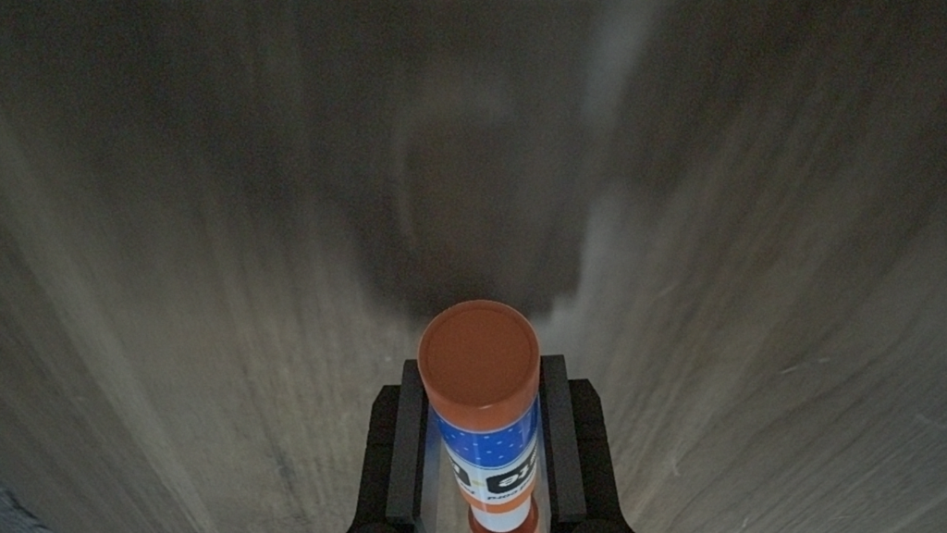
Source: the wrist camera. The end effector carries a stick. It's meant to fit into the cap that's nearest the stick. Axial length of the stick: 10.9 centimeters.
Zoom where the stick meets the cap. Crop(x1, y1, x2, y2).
crop(380, 263, 650, 533)
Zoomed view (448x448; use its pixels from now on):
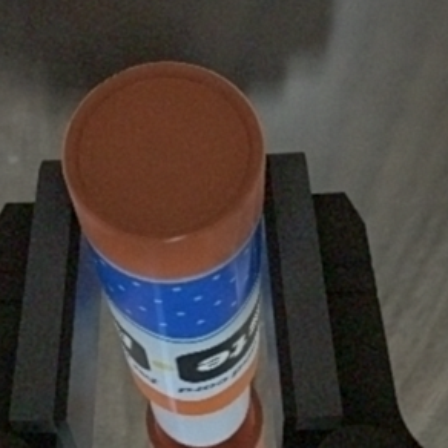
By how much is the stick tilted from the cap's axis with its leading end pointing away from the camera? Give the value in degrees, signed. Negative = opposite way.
10
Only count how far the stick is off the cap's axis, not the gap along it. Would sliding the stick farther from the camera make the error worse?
Yes
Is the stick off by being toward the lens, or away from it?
Away from the lens, 1.7 mm.
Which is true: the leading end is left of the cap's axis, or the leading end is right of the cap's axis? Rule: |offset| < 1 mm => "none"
none
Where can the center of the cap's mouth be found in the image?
(204, 415)
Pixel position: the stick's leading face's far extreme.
(194, 343)
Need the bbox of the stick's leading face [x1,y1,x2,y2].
[150, 343, 249, 446]
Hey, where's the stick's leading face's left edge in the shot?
(150, 399)
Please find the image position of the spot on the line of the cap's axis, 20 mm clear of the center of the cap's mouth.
(199, 372)
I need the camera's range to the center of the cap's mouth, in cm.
22.1 cm
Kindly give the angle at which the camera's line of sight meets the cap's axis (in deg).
23
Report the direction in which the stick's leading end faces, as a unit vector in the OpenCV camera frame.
[0.08, 0.59, 0.80]
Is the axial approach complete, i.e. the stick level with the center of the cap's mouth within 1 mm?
no
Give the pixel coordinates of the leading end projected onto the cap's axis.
(202, 401)
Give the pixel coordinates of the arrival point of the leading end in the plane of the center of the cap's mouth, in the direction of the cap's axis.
(201, 407)
